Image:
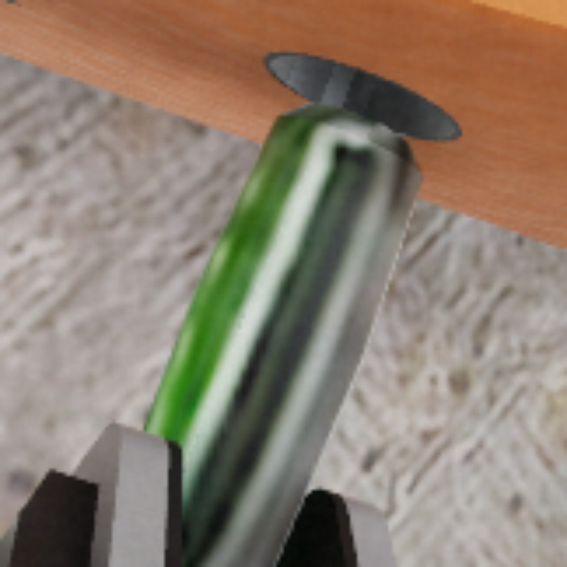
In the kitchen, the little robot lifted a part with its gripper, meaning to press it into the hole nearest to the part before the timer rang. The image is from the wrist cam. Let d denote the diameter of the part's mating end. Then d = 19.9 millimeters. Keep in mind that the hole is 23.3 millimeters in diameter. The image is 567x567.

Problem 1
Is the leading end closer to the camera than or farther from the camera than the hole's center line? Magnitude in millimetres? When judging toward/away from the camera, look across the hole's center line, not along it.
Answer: 3.0 mm farther
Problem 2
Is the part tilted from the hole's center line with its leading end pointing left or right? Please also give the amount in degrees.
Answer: 1 deg right
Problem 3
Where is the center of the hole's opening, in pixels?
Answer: x=360, y=99
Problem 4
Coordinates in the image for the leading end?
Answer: x=357, y=126
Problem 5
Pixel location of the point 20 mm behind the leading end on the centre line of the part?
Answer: x=295, y=283
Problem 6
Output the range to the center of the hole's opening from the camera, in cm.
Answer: 10.8 cm
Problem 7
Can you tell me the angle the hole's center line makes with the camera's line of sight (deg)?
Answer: 76
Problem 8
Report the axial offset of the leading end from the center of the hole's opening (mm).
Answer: 2.7
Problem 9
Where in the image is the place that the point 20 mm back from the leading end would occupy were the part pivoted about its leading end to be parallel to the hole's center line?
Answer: x=298, y=284
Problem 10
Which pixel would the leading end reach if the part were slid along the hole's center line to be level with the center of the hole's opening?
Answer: x=364, y=107
